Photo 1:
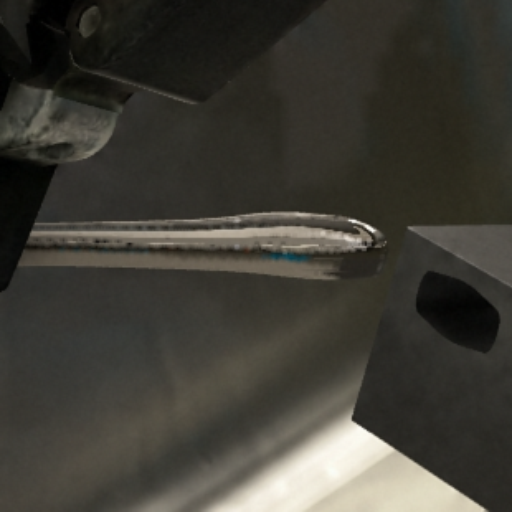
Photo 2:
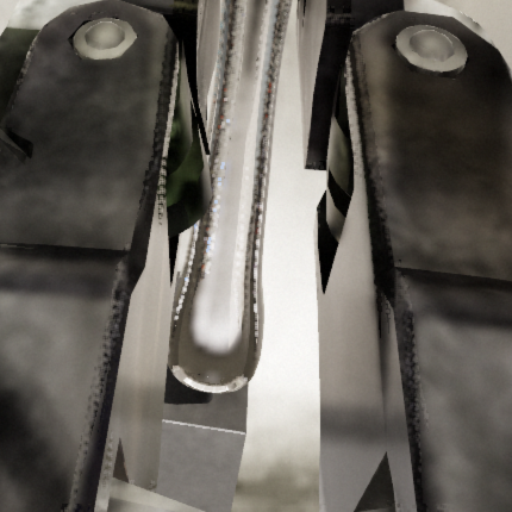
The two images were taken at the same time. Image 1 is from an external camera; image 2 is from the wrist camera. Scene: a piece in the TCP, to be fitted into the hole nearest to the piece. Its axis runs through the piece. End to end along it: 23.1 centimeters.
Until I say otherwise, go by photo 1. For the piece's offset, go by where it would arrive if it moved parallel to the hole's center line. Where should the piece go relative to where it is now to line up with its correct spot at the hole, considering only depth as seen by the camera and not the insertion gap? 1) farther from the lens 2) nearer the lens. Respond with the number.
2
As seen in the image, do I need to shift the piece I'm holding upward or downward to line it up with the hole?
downward
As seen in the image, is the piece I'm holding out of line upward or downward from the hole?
upward
